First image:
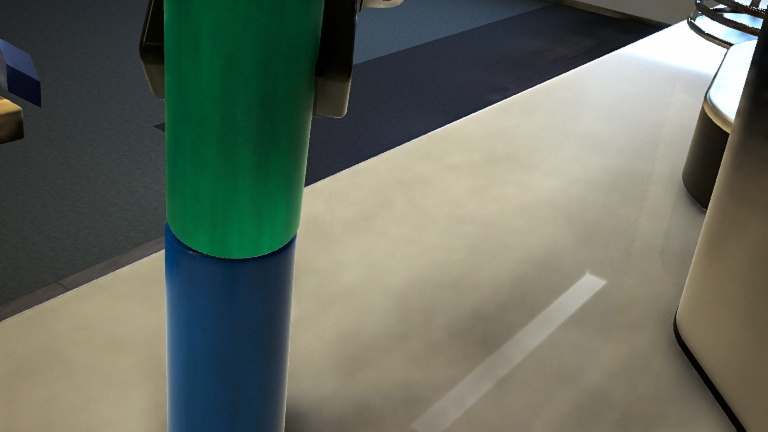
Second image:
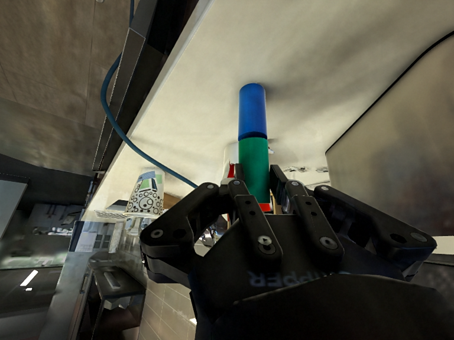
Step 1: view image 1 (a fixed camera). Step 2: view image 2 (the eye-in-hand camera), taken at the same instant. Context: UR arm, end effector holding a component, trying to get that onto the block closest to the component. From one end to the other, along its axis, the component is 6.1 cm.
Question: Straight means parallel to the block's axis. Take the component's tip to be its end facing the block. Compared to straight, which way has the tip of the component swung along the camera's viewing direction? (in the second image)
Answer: Toward the camera

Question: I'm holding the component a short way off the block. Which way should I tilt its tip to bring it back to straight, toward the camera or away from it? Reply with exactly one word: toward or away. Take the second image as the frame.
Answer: away

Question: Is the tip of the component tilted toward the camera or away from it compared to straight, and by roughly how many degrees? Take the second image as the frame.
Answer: Toward the camera, 10.8°
